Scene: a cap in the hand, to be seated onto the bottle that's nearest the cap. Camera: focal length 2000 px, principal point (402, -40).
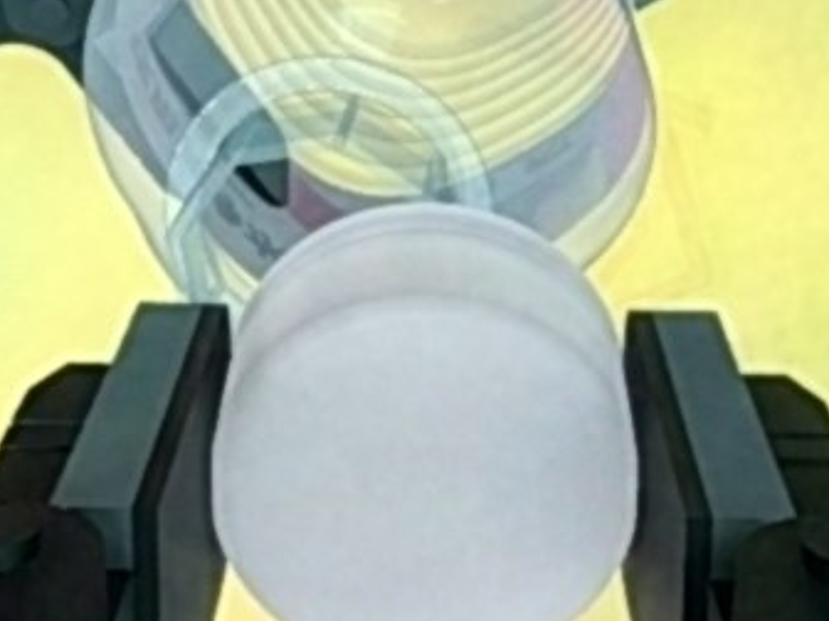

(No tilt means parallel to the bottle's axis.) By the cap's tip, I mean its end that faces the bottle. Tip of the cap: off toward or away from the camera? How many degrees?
Toward, 5°
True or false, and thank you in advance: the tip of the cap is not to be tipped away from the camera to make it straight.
False
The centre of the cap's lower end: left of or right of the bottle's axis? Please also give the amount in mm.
right, 11.9 mm
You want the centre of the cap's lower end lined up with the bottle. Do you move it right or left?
left
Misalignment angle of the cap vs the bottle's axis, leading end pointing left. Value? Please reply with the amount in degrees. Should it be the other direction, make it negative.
5
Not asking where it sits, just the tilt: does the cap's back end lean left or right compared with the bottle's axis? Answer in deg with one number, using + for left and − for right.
-5
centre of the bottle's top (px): (309, 274)
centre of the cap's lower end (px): (426, 382)
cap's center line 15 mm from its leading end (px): (424, 485)
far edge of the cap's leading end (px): (378, 546)
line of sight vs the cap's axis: 30°
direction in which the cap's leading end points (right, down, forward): [0.02, -0.31, 0.95]
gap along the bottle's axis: 16.2 mm
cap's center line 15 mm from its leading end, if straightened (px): (411, 465)
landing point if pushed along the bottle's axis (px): (439, 307)
